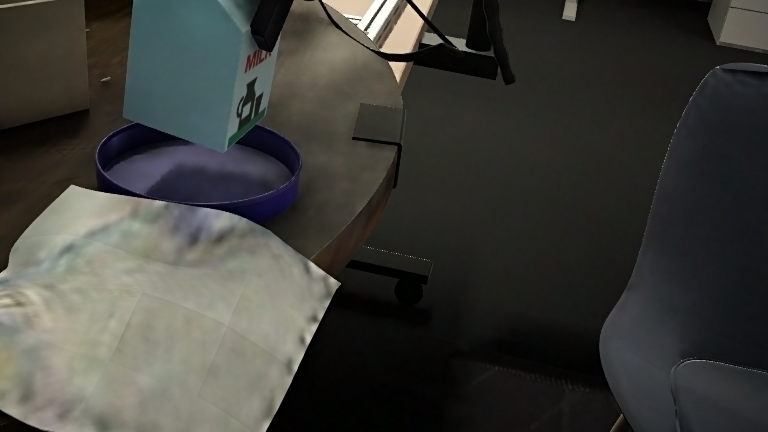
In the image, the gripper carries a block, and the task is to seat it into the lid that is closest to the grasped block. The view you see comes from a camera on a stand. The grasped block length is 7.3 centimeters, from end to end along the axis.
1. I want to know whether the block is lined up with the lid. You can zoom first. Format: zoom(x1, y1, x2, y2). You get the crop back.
zoom(40, 0, 390, 350)
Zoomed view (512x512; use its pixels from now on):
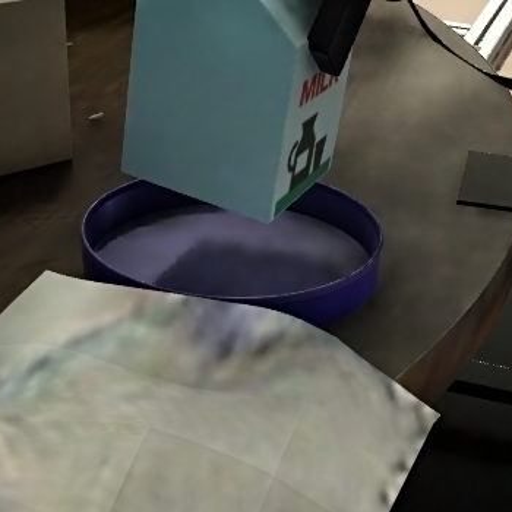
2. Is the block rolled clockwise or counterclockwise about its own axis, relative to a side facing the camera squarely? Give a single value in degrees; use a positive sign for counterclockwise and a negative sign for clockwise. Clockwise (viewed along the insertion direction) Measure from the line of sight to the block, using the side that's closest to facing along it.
-20
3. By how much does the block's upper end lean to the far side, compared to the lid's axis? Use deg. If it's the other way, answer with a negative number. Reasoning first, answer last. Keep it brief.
If it were straight, the block would be seen about 66° from end-on
It's seen about 65° from end-on
Its upper end leans 66 - 65 = 1° to the near side, so its leading end points to the far side
So: -1
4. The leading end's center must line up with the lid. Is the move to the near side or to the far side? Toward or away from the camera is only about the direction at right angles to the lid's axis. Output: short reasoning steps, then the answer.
Leading end at [230, 171], lid at [235, 226]
Gap along the axis ≈ 17.3 mm
Pushed straight in, it lands at [229, 220]
Its miss has a component of 5.7 px to the far side
Scale that way ≈ 1.38 px/mm
Offset = 5.7 / 1.38 = 4.1 mm
So: Near side
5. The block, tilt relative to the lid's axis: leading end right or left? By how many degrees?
8 degrees left
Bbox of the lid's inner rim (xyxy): [84, 168, 378, 295]
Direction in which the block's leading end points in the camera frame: [-0.26, 0.84, 0.48]
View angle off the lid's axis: 64 degrees
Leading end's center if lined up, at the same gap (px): [236, 176]
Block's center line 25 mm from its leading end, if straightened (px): [231, 95]
